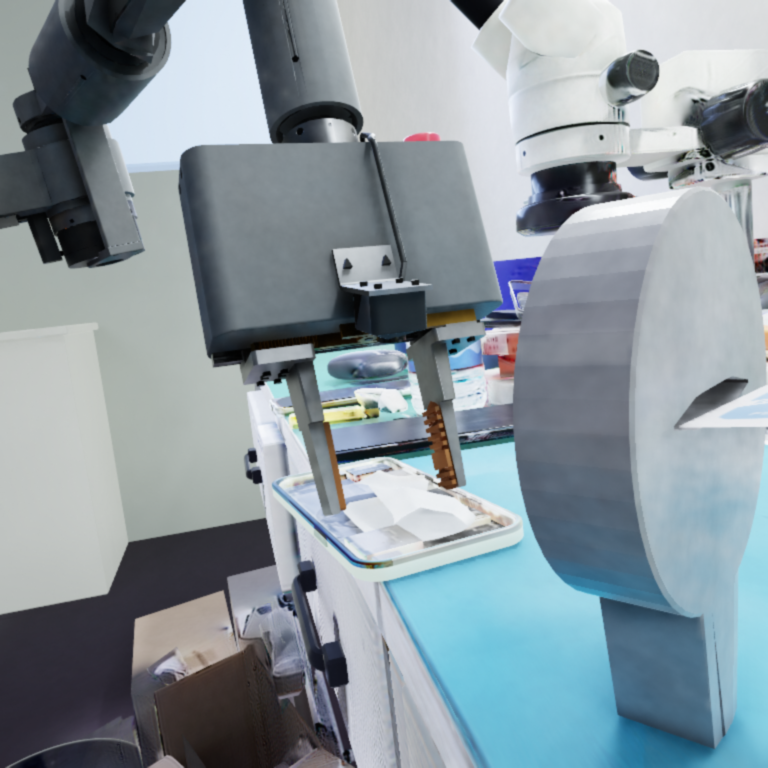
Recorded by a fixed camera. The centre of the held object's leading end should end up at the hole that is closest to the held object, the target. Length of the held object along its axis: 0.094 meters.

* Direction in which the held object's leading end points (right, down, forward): [-0.65, 0.06, 0.76]
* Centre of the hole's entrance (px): (715, 401)
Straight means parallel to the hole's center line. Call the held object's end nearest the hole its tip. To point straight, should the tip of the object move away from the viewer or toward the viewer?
toward
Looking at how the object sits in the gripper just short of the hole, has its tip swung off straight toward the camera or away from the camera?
Its tip has swung 8° away from the camera.
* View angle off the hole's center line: 74 deg
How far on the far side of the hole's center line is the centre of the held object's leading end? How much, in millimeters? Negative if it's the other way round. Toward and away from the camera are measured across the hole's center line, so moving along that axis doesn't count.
-10.4
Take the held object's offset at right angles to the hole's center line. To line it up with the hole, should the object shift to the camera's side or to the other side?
the other side
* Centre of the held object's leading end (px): (733, 401)
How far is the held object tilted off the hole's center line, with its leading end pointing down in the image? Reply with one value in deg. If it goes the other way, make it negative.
+4
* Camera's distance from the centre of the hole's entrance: 15.4 cm
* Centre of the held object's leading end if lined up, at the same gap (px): (748, 402)
